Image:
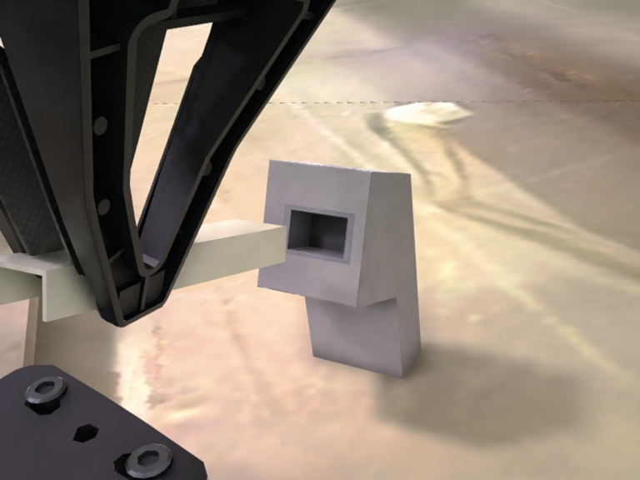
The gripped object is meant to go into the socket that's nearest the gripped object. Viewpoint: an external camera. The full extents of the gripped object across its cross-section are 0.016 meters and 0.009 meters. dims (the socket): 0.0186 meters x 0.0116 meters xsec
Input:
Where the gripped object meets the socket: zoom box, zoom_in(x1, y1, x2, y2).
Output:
zoom_in(170, 80, 440, 350)
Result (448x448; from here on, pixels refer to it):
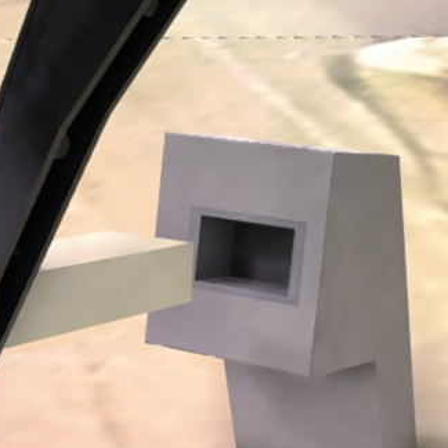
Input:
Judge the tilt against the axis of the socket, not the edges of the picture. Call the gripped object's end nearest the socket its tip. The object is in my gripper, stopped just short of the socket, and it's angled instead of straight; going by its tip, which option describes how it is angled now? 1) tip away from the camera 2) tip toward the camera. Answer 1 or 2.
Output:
2
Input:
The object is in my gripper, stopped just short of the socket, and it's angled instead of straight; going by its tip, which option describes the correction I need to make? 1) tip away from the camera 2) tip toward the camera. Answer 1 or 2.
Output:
1
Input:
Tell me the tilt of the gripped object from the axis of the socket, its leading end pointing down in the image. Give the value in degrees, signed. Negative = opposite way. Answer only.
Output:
-4
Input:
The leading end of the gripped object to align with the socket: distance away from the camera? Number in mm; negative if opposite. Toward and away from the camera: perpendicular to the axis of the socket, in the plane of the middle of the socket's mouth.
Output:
0
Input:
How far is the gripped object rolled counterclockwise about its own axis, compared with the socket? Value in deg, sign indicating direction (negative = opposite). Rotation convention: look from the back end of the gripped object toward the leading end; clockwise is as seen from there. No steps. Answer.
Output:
+1
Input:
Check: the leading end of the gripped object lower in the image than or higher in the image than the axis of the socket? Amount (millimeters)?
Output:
0 mm
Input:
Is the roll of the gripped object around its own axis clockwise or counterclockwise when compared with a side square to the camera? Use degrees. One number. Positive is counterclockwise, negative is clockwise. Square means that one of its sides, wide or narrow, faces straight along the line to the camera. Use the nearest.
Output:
-16
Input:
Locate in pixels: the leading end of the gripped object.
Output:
(148, 265)
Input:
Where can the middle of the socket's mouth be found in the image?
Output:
(243, 255)
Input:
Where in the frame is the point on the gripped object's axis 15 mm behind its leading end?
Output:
(88, 277)
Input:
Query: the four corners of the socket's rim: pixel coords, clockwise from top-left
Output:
(201, 214), (294, 228), (287, 296), (194, 280)
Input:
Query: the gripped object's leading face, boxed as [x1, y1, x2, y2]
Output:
[106, 230, 193, 301]
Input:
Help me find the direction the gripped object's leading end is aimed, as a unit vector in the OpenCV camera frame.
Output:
[0.51, -0.12, 0.85]
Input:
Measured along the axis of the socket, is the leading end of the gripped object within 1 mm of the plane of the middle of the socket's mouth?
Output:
no
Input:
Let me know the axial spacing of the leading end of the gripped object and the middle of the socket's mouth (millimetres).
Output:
30
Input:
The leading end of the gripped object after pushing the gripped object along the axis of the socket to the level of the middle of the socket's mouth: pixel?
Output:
(242, 257)
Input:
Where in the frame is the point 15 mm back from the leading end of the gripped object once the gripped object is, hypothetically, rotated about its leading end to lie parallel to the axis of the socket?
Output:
(91, 270)
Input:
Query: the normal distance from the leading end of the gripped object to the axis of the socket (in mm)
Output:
0
